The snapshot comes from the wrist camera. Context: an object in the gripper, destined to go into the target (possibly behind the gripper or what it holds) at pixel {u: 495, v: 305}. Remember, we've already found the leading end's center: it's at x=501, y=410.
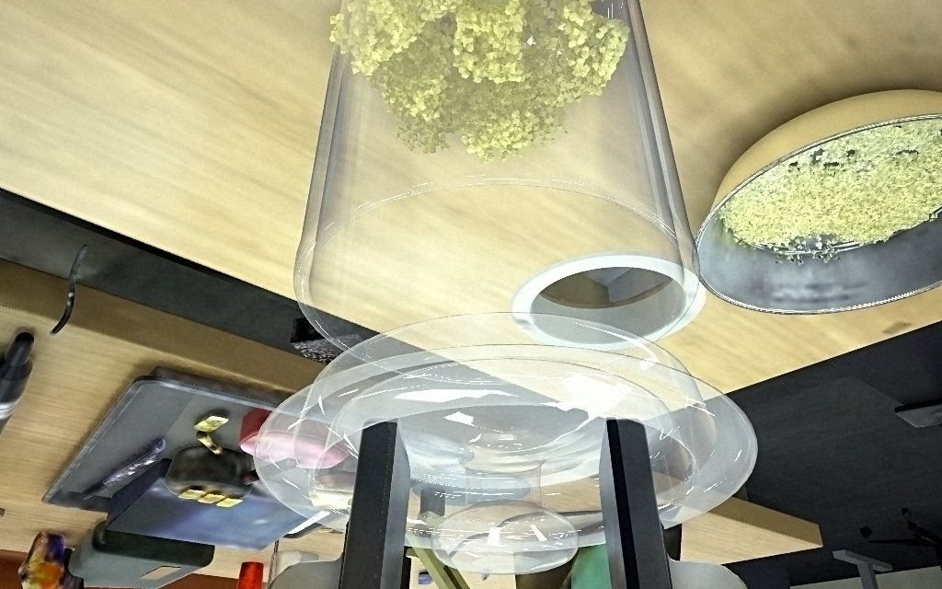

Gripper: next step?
Swing the object's rear end 3° to the far side, pivoting on its leading end. Shift the object 0.7 mm left and 1.1 mm to the far side. Then slide it straight in.
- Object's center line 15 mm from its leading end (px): x=503, y=483
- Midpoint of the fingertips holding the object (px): x=502, y=440
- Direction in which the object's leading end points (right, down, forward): [0.00, -0.83, 0.56]
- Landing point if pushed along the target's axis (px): x=498, y=302
